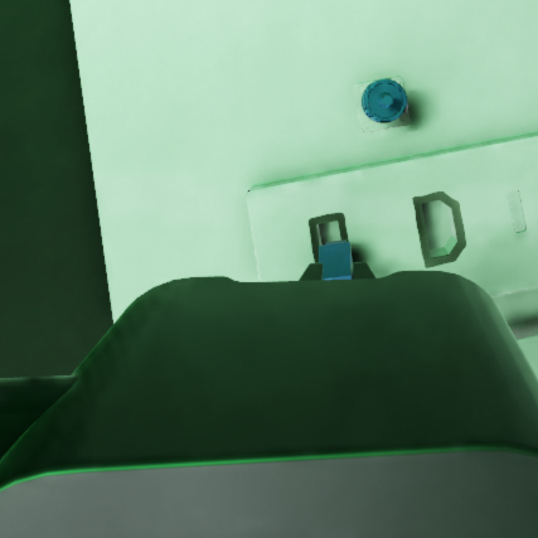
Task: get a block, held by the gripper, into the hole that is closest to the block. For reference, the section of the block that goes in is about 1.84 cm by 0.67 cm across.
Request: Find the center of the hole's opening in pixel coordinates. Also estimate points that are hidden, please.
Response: (331, 251)

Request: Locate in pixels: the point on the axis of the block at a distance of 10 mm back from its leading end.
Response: (338, 278)

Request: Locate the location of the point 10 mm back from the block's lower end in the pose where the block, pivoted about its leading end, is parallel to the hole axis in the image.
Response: (338, 278)

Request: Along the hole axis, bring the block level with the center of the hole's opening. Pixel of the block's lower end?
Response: (339, 266)

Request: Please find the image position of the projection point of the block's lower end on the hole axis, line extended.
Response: (331, 254)

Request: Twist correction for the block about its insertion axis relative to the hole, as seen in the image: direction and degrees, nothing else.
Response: counterclockwise 3°

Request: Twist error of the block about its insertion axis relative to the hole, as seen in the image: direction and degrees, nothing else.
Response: clockwise 3°

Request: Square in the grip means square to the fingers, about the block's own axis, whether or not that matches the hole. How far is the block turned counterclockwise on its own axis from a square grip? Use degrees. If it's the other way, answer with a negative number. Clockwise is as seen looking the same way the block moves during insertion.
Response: +6

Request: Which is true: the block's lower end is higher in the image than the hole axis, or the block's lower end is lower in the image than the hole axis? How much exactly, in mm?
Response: Lower, 5 mm

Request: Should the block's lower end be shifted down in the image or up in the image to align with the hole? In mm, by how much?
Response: Up, 5 mm
